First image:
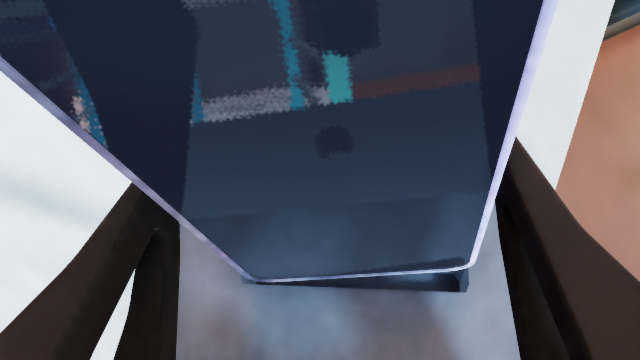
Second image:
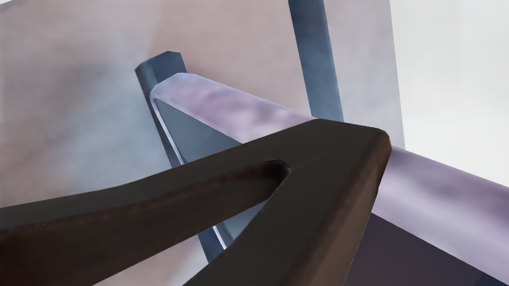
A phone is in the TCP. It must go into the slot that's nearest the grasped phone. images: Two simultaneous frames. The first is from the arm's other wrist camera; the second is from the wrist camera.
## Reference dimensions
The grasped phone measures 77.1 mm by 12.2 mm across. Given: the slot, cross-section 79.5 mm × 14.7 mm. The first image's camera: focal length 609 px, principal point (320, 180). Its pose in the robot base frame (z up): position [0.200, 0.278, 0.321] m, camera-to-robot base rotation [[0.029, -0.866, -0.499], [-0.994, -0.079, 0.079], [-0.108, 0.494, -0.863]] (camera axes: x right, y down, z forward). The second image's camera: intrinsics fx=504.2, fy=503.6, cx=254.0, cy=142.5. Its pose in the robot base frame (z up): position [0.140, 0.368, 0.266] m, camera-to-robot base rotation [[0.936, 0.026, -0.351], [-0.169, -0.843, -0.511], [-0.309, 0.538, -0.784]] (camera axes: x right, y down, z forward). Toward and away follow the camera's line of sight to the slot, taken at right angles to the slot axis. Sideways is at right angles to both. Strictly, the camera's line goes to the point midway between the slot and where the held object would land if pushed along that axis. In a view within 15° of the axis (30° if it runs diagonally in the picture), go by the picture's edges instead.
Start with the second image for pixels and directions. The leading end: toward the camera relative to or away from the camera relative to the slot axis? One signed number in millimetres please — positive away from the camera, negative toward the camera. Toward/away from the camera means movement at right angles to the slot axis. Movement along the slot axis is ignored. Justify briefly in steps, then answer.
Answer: The second image: leading end at (209, 181), slot at (197, 171)
The first image: leading end at (359, 261), slot at (352, 267)
Let g be the gap along the axis, d the offset away from the second image's camera, and s the offset downward in the second image
s ≈ 0.4 mm
In the second image it looks 4.8 mm out along the axis: 0.59 g + 0.81 d = 4.8
In the first image it looks 2.5 mm across the axis (right is positive): 0.94 d + 0.34 s = 2.5
Solving: g = 4.7 mm, d = 2.5 mm
So: 2.5
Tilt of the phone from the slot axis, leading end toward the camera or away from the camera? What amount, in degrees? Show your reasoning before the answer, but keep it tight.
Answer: Leading end at (209, 181)
50 mm back along its center line: (303, 251)
If it were straight, that would be at (316, 252)
The difference has a component of 10.9 px toward the camera
At about 2.7 px/mm, that's 10.9 / 2.7 = 4.0 mm
Its rear end leans asin(4.0 / 50) = 5° that way, so its leading end points away from the camera
So: Away, 5 degrees
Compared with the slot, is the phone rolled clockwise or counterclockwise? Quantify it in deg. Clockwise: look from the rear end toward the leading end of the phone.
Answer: Counterclockwise, 5 degrees
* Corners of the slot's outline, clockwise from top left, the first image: (244, 244), (467, 251), (469, 292), (239, 283)
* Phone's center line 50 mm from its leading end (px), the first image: (341, 214)
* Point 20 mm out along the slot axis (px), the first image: (349, 249)
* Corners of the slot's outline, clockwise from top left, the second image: (132, 66), (178, 46), (245, 251), (212, 274)
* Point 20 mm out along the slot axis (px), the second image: (231, 194)
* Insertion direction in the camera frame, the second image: [-0.58, -0.28, 0.77]
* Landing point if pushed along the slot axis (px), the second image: (201, 176)
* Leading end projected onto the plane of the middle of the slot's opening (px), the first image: (359, 265)
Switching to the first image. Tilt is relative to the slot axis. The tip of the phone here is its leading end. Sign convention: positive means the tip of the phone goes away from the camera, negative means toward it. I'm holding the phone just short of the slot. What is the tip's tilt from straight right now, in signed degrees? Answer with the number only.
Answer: 3
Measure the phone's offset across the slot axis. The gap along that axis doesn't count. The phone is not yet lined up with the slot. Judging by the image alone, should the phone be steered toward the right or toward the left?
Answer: Toward the left
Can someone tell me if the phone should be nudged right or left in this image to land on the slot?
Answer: It should be nudged left.
